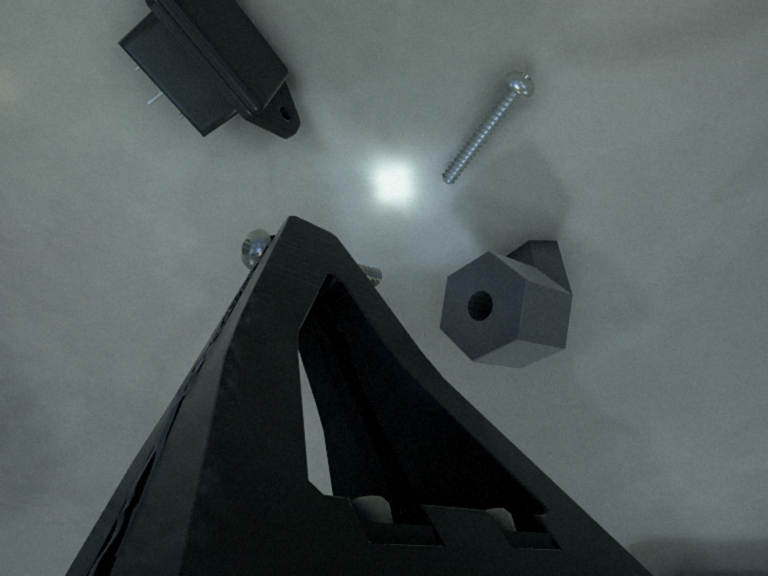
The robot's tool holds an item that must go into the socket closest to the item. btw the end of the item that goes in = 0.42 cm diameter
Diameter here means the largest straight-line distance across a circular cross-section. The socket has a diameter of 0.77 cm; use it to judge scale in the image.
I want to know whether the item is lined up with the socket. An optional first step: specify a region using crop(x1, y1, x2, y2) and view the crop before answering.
crop(350, 210, 570, 430)
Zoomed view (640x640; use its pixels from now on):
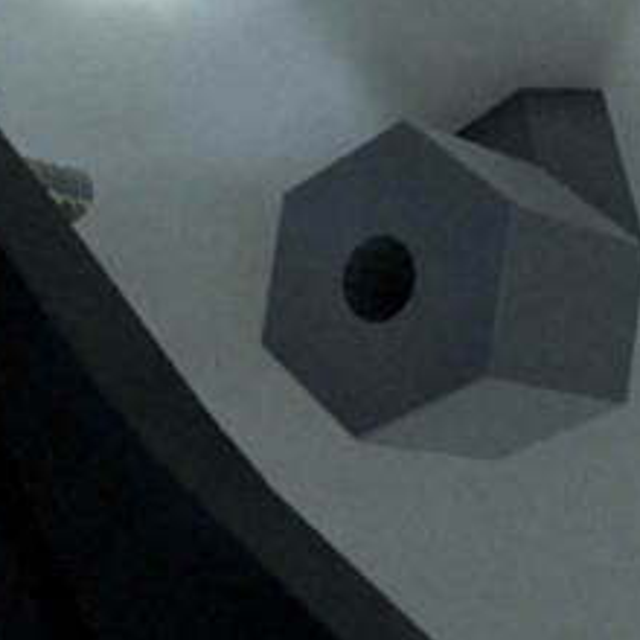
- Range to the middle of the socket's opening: 14.2 cm
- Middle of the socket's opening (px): [378, 278]
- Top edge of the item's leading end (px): [89, 171]
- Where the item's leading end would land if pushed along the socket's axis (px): [309, 255]

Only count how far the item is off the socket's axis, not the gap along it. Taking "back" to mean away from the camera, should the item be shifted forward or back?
forward

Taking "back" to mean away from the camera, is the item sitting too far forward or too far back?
too far back
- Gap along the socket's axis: 28.0 mm
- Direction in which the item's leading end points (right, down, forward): [0.71, 0.15, 0.68]

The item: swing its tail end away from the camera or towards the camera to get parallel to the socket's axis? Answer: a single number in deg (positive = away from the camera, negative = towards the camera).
0.2
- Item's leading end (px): [83, 198]
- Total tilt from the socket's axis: 0.8°
